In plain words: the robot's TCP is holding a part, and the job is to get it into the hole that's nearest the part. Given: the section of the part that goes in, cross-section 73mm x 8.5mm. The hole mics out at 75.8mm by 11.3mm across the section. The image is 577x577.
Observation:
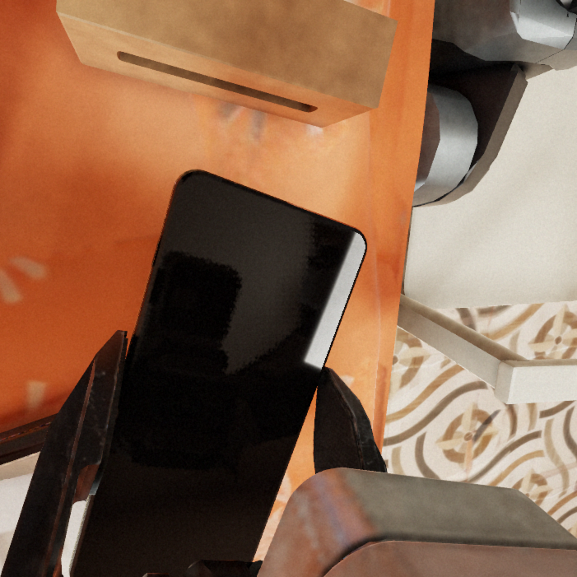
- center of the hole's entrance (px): (223, 84)
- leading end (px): (283, 200)
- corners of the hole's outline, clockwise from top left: (115, 49), (320, 107), (309, 113), (117, 59)
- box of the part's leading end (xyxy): [188, 164, 368, 231]
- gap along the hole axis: 38 mm
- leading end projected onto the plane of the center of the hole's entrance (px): (306, 79)
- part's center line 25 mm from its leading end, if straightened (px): (270, 271)
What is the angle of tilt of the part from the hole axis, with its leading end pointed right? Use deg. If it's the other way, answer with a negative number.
8
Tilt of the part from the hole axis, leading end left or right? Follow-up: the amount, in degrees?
8 degrees right
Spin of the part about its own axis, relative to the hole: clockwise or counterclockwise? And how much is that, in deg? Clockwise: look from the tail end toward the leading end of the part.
1 degree clockwise
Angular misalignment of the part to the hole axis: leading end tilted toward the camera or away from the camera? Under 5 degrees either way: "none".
none
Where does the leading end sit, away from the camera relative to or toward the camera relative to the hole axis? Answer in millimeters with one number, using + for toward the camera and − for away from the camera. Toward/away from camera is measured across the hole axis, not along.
25
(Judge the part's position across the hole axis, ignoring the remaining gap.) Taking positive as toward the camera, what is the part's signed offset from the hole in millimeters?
+25 mm
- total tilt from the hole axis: 8 degrees
